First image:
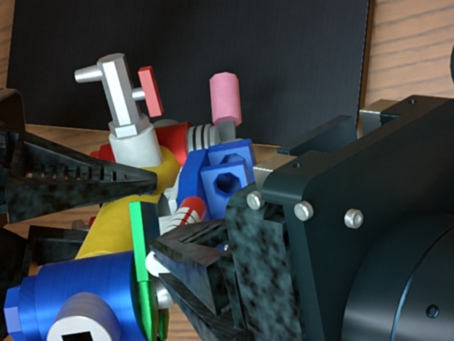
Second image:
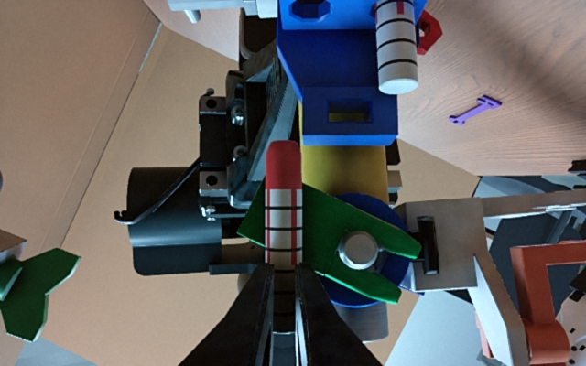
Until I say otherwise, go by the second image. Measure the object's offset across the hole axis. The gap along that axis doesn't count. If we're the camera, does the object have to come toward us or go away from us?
toward us
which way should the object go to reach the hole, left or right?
right
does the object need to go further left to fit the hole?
no
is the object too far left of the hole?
yes
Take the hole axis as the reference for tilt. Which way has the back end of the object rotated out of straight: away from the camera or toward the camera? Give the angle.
Away from the camera, 6°
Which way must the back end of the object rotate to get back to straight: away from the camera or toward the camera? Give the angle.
Toward the camera, 6°
